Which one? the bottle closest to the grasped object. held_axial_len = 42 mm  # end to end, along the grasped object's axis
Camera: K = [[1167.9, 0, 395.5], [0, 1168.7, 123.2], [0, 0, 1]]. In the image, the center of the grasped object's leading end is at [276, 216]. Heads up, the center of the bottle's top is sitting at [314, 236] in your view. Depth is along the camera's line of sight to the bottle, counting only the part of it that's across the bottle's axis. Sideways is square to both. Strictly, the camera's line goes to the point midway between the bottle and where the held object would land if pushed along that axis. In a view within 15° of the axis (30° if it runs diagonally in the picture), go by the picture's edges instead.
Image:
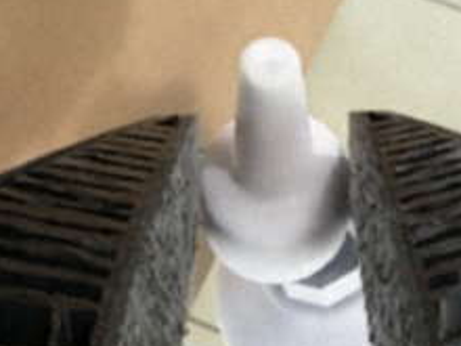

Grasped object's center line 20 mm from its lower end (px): [273, 152]
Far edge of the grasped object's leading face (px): [253, 154]
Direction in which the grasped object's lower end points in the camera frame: [-0.07, 0.45, 0.89]
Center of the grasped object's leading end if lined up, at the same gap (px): [311, 226]
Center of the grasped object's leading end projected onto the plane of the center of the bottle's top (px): [280, 226]
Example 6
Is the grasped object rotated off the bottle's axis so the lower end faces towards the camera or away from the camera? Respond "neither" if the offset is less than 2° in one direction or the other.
Towards
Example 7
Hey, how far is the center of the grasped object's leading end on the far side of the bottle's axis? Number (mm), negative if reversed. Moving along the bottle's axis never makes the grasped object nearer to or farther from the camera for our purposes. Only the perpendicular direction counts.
+3.0
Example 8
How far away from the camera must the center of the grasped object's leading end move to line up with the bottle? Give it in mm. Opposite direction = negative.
-3.0
